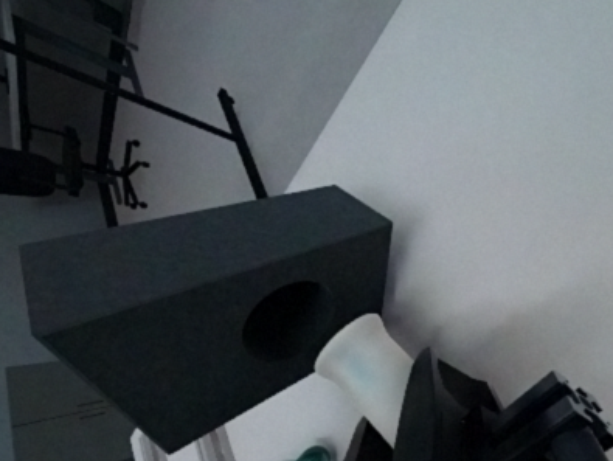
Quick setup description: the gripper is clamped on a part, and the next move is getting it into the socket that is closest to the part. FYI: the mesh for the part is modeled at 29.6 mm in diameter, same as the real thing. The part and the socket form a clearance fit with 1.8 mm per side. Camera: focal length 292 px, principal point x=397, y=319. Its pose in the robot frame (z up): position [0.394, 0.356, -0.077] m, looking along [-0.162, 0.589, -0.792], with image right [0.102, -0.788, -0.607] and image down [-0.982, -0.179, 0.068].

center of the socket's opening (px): x=293, y=323
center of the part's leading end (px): x=347, y=342
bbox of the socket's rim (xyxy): [241, 281, 335, 361]
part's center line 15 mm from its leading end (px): x=375, y=372
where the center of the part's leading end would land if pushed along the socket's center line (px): x=328, y=322

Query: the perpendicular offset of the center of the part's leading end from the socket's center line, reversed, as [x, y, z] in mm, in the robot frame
[0.8, -0.4, 15.2]

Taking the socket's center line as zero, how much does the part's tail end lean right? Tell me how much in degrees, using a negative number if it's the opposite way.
0

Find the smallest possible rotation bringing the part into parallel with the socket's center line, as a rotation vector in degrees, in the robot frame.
[-9, 4, 9]

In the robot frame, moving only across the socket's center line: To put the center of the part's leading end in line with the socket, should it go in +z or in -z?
+z

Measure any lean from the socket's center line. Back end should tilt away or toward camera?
toward

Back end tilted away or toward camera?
away

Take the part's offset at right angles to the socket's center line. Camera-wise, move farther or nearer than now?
Nearer

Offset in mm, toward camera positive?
-12.1 mm
